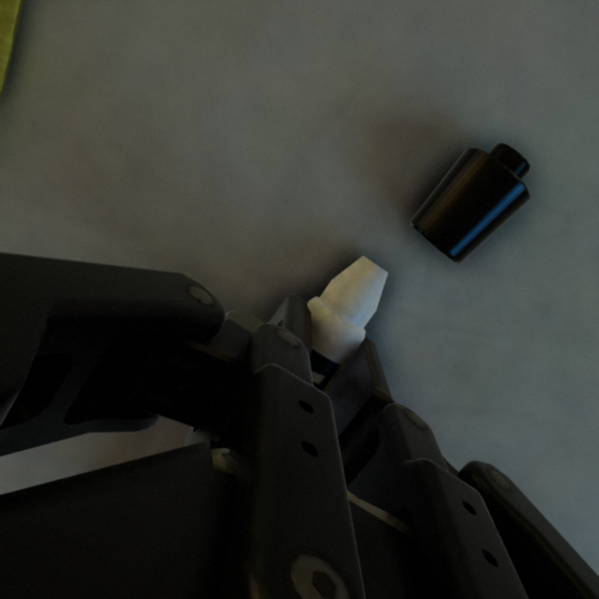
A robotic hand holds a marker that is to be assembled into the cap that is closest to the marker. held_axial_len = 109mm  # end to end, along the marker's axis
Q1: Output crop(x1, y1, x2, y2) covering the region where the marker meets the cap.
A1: crop(240, 160, 500, 420)
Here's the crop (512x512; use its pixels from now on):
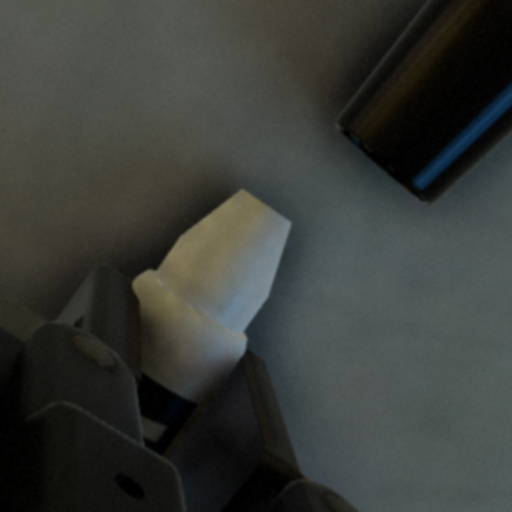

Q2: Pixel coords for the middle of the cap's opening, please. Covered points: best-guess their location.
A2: (381, 164)

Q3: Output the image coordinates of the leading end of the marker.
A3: (267, 205)

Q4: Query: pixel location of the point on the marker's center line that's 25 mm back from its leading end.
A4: (161, 355)

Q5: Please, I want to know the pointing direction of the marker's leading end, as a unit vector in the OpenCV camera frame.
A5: [0.56, -0.82, -0.14]

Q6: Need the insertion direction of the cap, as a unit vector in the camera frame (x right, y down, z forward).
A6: [0.64, -0.74, -0.20]

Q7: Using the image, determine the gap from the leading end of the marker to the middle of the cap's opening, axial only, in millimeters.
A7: 13.7 mm

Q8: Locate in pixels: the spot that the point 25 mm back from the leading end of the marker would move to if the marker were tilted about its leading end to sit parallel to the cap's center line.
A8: (146, 340)

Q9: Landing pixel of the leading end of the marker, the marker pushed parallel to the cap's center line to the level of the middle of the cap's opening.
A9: (337, 127)

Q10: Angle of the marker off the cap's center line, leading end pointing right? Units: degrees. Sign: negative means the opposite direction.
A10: -7

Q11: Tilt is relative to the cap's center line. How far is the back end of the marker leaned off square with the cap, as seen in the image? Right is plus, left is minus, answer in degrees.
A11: 7°

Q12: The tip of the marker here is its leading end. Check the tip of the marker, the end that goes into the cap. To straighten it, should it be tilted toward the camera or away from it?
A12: Toward the camera

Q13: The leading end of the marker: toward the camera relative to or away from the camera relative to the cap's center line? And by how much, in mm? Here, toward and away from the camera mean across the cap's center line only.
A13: Unclear from this view: somewhere between 4.0 mm toward and 10.0 mm away. I'd look again from closer, or from another side.
